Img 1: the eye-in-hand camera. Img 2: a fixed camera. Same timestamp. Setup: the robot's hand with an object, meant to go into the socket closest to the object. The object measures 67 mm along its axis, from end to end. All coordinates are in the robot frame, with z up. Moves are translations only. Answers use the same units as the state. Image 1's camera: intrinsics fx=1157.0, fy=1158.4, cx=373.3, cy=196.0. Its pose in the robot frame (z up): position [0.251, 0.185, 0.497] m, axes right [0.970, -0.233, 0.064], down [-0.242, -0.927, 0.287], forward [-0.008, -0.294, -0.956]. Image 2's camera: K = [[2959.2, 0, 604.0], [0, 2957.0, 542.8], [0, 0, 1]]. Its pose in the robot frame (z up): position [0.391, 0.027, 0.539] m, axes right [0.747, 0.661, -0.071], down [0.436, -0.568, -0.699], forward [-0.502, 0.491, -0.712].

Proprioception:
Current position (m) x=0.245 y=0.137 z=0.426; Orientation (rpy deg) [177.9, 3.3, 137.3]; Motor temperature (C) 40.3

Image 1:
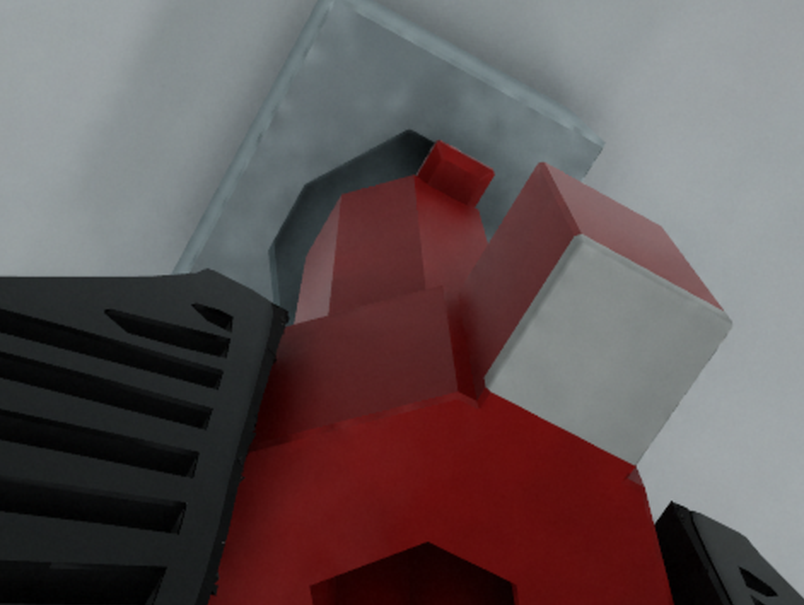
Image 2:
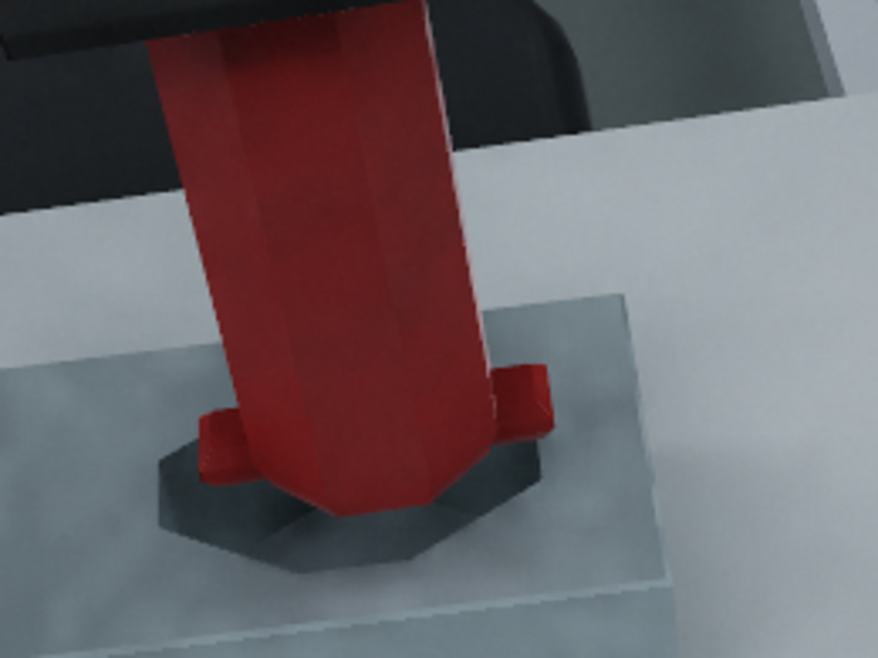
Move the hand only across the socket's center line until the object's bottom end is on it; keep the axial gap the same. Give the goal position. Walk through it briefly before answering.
Now at x=0.245 y=0.137 z=0.426
Move by x=-0.003 y=-0.001 z=0.000
x: 0.245 - 0.003 = 0.242
y: 0.137 - 0.001 = 0.136
z: 0.426 + 0.000 = 0.426
So: x=0.242 y=0.136 z=0.426
